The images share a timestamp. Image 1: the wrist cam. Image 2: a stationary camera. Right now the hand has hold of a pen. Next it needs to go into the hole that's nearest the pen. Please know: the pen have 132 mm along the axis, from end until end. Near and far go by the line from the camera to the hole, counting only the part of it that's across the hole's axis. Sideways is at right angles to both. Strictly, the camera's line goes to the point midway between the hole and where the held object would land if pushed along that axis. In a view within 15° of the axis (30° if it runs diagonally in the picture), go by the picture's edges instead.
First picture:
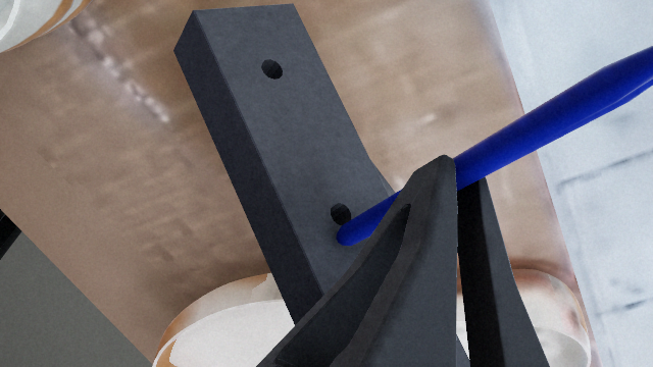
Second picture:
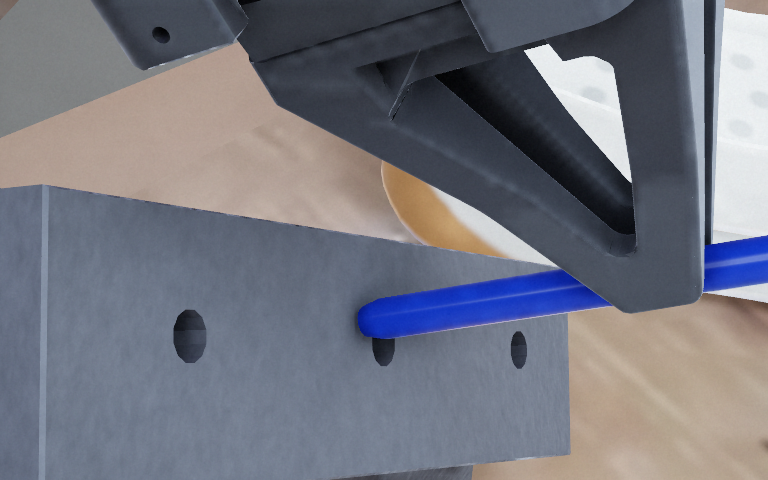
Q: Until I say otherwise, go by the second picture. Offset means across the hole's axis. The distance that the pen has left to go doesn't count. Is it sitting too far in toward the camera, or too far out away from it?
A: Too far in toward the camera
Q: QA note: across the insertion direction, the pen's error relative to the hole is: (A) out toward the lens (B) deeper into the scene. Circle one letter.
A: A
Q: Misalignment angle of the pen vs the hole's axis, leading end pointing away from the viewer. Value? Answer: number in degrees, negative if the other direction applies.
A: 1
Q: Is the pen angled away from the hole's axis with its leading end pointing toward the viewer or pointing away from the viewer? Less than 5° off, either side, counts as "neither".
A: neither
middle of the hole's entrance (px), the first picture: (341, 214)
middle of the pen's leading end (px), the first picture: (343, 237)
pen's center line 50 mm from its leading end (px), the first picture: (424, 192)
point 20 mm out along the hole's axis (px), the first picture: (371, 194)
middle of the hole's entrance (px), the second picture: (383, 344)
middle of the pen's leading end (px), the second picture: (366, 321)
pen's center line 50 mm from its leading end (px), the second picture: (605, 284)
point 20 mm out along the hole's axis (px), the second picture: (474, 341)
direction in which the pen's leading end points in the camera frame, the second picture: [-0.84, 0.16, 0.52]
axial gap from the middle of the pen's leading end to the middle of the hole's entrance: 1 mm
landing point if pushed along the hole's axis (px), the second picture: (361, 321)
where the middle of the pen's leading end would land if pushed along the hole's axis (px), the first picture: (342, 238)
